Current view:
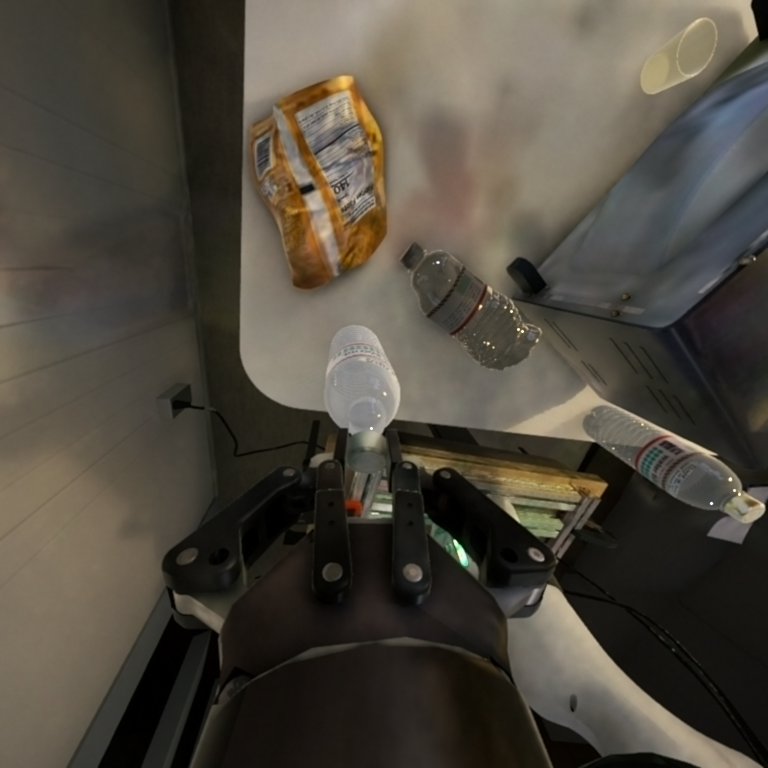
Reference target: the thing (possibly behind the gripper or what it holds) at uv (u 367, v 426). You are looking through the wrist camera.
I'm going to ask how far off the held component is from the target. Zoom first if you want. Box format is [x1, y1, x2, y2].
[330, 380, 430, 480]
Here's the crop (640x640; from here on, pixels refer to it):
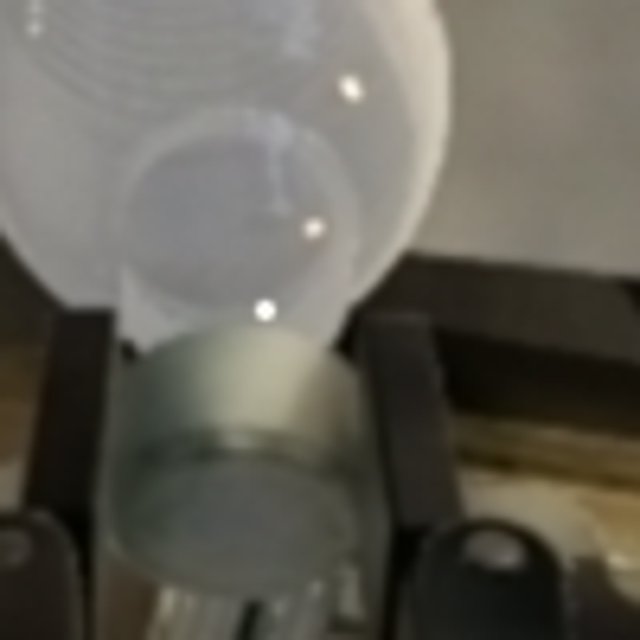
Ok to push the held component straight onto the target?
Not yet. Tilt the held component's tail end 8.0° right and 14.3° to the near side, pivoting on its leading end. Move the held component 1.4 mm right and 9.9 mm to the near side. Then guide it straight on.
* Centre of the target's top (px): x=237, y=296
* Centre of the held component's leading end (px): x=240, y=414
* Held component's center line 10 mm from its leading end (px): x=237, y=493
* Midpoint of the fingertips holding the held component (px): x=239, y=387
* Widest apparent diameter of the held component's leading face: 261 px
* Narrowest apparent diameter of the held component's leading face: 170 px
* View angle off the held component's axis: 50.5°
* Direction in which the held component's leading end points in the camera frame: [-0.02, -0.62, 0.79]
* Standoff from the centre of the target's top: 6.8 mm
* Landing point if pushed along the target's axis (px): x=235, y=376
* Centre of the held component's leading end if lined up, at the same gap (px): x=242, y=332
